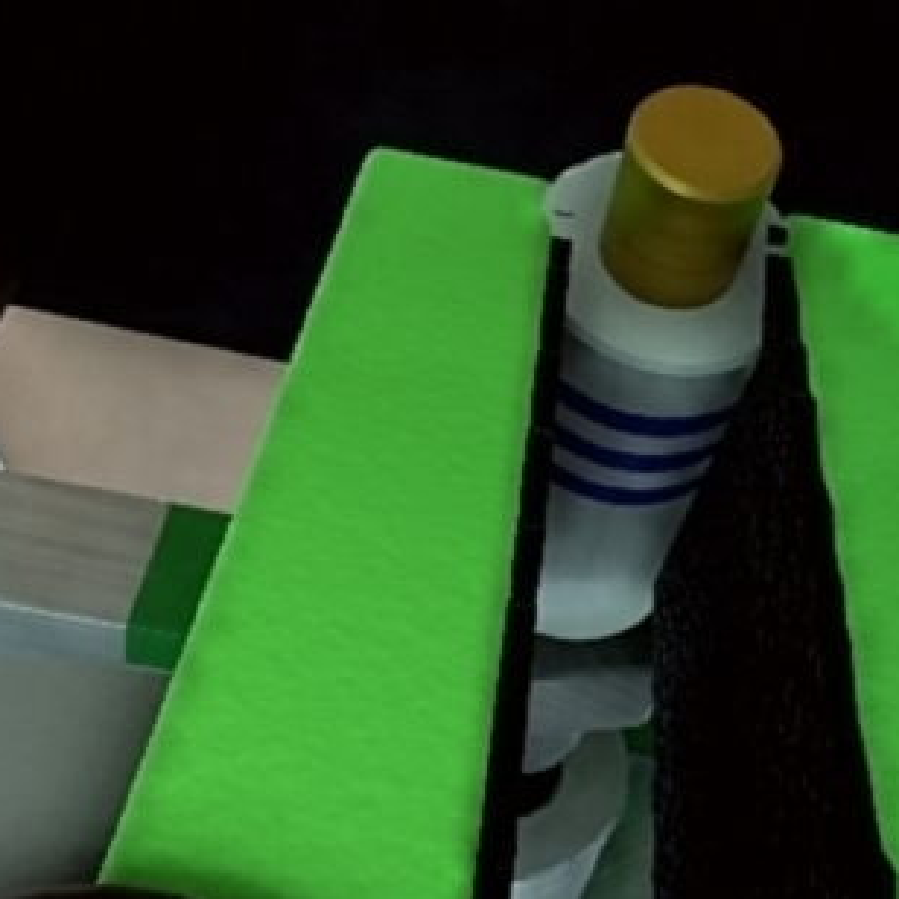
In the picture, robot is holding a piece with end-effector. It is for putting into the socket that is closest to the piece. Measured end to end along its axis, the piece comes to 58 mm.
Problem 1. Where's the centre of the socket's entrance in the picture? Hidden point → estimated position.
(495, 751)

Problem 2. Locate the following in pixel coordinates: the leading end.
(516, 706)

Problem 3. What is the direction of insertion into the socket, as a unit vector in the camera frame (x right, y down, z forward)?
[-0.25, 0.71, 0.66]

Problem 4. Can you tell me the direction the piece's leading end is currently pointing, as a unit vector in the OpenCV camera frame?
[-0.19, 0.55, 0.82]

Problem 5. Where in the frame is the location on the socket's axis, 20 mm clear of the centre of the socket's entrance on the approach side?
(552, 579)

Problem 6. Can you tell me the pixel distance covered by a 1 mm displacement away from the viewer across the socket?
11.8

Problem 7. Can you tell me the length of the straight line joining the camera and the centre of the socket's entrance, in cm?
11.0 cm

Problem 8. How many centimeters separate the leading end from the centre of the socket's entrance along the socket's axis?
0.56 cm

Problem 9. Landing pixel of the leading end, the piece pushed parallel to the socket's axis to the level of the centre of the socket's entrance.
(501, 749)

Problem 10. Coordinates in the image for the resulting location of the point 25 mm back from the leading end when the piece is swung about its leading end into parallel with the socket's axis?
(597, 466)

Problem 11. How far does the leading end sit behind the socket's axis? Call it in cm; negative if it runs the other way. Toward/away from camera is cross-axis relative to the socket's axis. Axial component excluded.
0.03

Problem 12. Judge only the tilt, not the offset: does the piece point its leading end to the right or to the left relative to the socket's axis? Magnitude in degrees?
0.1° right

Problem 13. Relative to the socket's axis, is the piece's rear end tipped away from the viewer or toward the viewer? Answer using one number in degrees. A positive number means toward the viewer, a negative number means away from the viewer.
13.1

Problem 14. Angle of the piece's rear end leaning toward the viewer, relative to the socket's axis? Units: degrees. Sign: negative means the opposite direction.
13.1

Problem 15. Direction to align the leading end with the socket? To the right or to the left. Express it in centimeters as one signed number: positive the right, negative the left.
-0.04

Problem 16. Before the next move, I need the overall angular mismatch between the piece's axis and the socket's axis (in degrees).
13.1
